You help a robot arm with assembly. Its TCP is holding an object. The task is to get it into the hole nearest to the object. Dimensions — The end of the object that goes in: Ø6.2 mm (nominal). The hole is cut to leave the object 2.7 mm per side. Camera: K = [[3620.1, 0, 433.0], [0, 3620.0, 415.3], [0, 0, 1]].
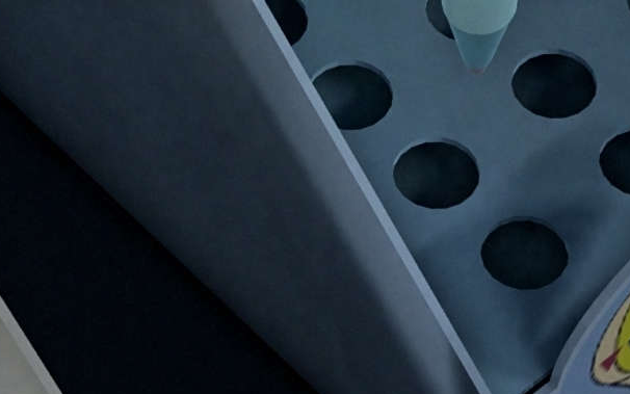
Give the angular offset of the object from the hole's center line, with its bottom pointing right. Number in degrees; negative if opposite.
1
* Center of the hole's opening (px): (436, 173)
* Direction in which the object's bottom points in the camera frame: [-0.01, 0.50, 0.87]
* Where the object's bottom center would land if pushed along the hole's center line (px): (469, 177)

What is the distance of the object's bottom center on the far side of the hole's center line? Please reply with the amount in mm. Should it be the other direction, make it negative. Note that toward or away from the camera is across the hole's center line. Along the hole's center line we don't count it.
-0.4

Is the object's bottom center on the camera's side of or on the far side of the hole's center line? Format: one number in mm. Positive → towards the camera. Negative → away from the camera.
0.4
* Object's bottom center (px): (476, 67)
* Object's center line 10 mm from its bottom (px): (478, 21)
